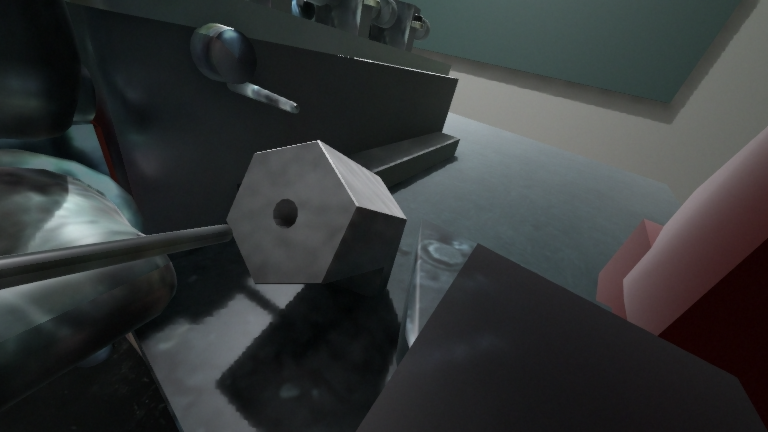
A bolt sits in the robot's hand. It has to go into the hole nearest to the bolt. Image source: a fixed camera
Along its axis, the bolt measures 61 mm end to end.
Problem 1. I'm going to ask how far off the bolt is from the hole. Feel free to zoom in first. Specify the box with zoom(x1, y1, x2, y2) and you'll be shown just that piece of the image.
zoom(40, 110, 320, 390)
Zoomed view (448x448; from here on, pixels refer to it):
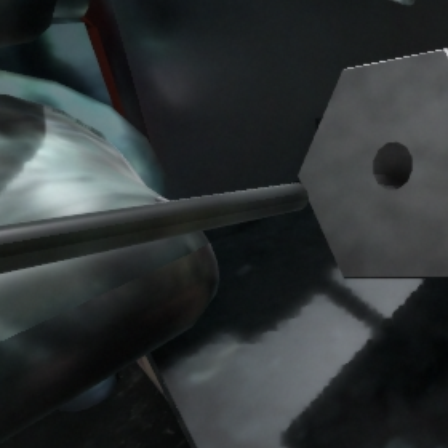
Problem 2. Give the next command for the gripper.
Swing the bolt's tail end 10° toward the top of the picture and 4° to the far side, pivoting on its leading end. Shift the bolt 6 mm toward the top of the picture and 8 mm to the near side. Then guide it straight in.
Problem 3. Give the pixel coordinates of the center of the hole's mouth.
[392, 165]
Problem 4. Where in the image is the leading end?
[300, 195]
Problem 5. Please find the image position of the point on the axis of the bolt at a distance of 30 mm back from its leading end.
[38, 242]
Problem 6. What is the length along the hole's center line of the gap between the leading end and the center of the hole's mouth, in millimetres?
11 mm
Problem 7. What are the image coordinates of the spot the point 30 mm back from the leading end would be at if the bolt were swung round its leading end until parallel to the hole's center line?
[27, 188]
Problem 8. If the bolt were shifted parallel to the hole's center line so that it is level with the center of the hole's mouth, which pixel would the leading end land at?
[351, 197]
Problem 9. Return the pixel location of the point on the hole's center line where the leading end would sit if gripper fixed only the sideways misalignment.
[345, 159]
